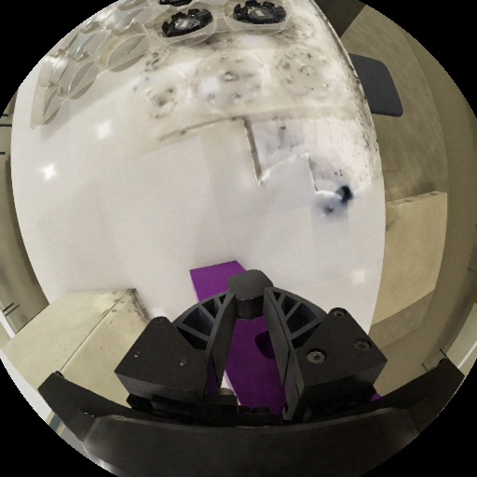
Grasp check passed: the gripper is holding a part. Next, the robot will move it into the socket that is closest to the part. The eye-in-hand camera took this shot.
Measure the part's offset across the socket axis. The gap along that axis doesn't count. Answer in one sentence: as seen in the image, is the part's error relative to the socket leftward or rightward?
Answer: Its error is leftward.
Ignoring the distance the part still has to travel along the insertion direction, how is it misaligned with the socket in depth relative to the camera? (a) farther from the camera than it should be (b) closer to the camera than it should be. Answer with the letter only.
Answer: a
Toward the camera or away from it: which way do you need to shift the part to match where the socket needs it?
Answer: Toward
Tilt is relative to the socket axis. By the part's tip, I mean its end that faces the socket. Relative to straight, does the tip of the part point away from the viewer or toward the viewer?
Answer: away
